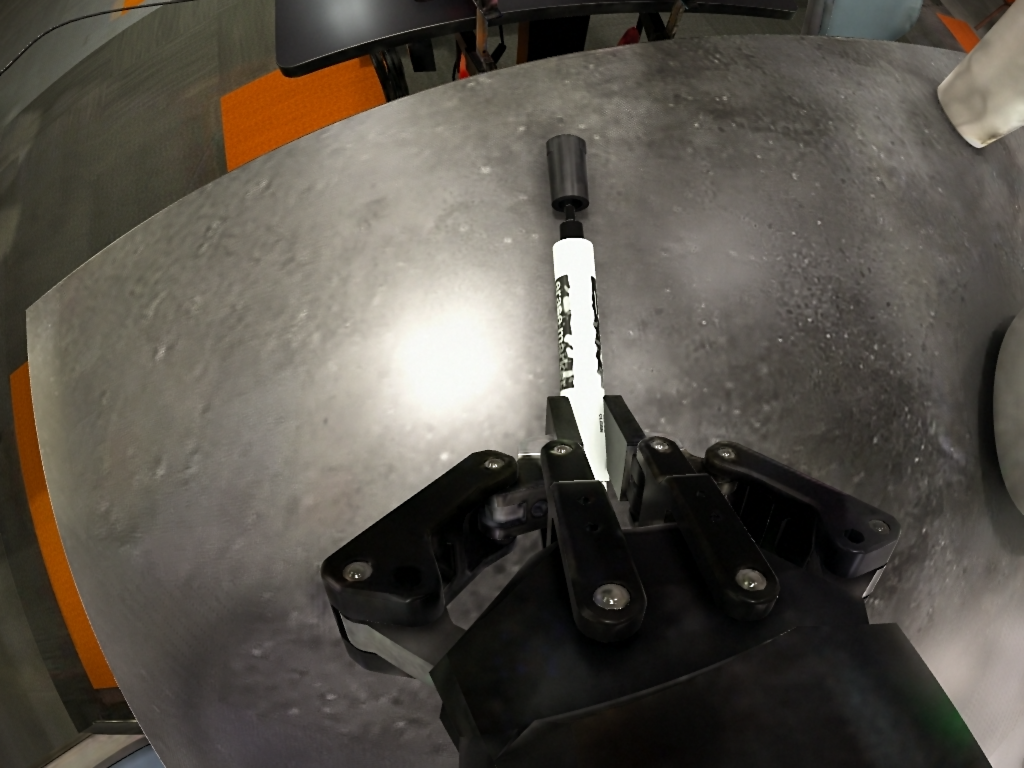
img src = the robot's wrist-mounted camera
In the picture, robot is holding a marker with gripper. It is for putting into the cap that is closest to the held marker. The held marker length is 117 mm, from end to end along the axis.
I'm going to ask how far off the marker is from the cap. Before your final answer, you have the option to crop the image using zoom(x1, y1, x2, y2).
zoom(500, 140, 630, 270)
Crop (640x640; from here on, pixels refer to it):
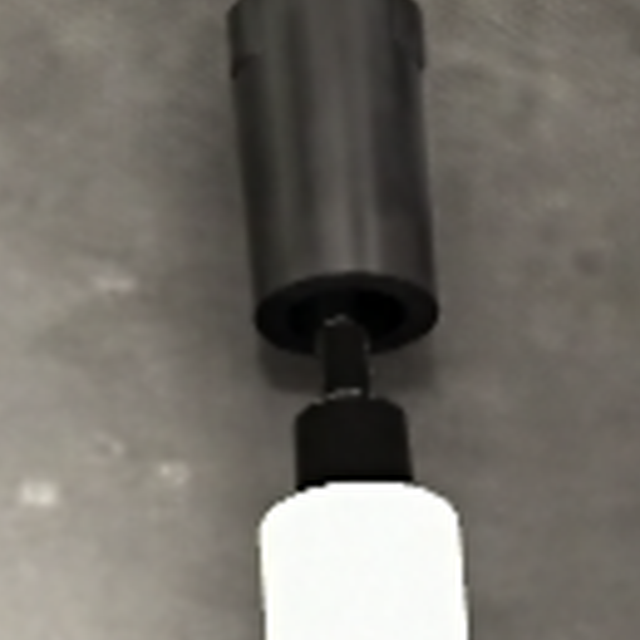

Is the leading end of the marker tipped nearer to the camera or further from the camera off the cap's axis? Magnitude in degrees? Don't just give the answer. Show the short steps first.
Leading end at (340, 314)
20 mm back along its center line: (357, 519)
If it were straight, that would be at (355, 529)
The difference has a component of 8.6 px nearer to the camera
At about 4.76 px/mm, that's 8.6 / 4.76 = 1.8 mm
Its back end leans asin(1.8 / 20) = 5° that way, so its leading end points further from the camera
=> 5 degrees further

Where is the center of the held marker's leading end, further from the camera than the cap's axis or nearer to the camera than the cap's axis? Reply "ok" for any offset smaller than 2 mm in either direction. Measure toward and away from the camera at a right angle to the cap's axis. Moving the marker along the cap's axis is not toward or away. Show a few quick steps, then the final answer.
Leading end at (340, 314), cap at (346, 316)
Gap along the axis ≈ 2.5 mm
Pushed straight in, it lands at (338, 288)
Its miss has a component of 28.3 px nearer to the camera
Scale that way ≈ 5.43 px/mm
Offset = 28.3 / 5.43 = 5.2 mm
=> Nearer

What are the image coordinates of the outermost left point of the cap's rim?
(285, 320)

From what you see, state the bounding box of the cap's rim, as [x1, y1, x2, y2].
[285, 287, 406, 344]

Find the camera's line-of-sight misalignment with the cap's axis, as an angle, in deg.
62

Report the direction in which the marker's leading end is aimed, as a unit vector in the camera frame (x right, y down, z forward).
[-0.02, -0.98, 0.21]
